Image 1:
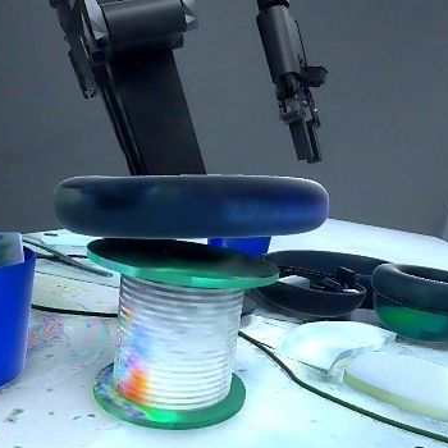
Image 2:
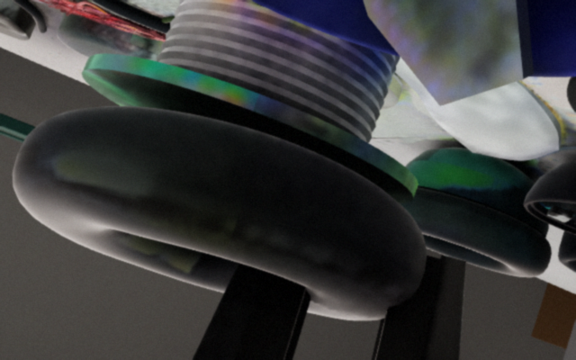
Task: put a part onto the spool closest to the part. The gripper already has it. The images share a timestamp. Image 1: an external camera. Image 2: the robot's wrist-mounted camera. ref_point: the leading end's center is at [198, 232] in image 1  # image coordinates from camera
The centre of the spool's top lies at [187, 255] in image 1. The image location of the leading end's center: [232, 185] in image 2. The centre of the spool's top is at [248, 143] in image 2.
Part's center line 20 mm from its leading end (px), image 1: [196, 178]
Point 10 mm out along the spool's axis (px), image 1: [190, 230]
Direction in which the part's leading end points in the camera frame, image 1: [0.00, 0.97, 0.23]
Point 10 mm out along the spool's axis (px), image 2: [232, 186]
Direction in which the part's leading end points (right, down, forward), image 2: [0.26, -0.93, 0.25]
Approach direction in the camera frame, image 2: [0.34, -0.93, 0.11]
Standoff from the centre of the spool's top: 9.5 mm
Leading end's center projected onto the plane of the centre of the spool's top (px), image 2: [248, 145]
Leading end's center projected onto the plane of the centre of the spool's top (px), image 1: [195, 256]
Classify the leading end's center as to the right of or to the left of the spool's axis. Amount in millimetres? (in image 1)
Right, 2.9 mm
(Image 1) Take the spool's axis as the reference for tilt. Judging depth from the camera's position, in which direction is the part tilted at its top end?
Away from the camera's position
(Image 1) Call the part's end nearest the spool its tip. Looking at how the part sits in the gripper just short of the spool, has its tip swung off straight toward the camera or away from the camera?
Its tip has swung 3° toward the camera.
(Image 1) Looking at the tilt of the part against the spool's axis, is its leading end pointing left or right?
Right
